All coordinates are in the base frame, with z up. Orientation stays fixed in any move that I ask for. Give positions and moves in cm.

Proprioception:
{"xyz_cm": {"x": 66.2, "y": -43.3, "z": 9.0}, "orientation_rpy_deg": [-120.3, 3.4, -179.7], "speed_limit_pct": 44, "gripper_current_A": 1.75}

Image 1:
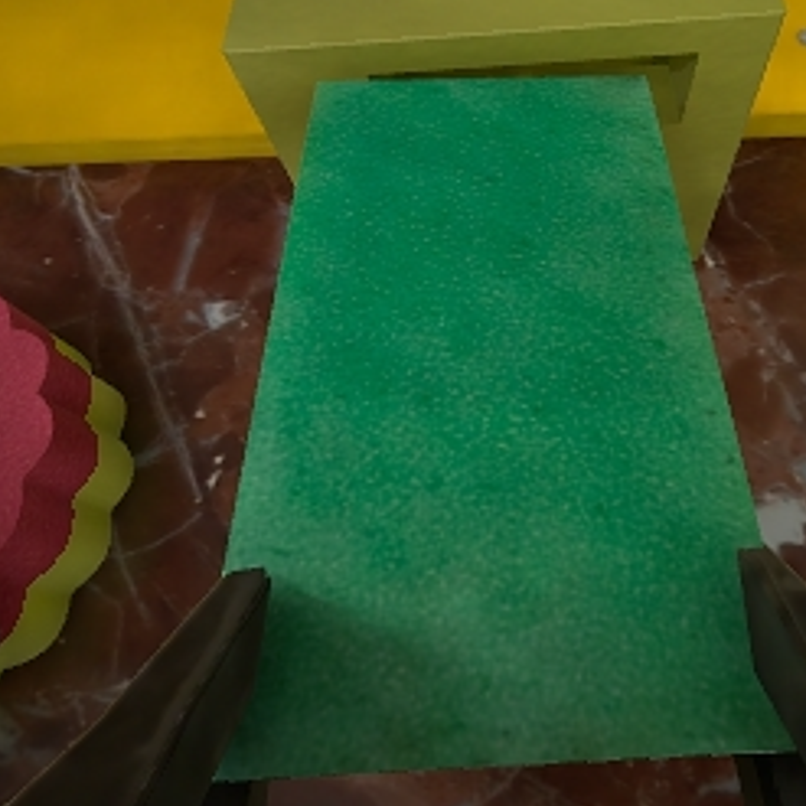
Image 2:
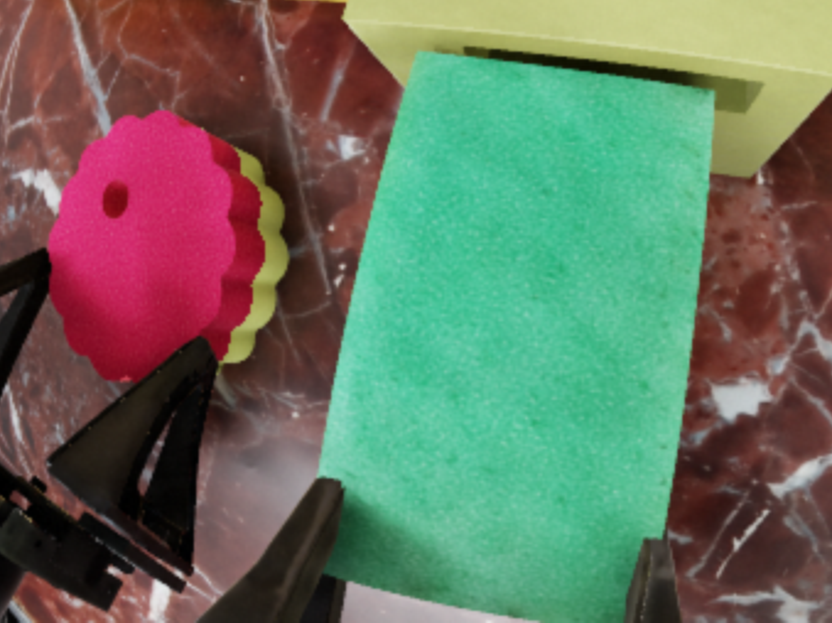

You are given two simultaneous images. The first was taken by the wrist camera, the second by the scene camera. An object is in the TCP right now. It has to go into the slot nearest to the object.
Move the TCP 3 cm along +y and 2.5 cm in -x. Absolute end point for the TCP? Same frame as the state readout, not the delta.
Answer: {"x": 63.7, "y": -40.3, "z": 9.0}

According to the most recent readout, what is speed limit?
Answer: 44%
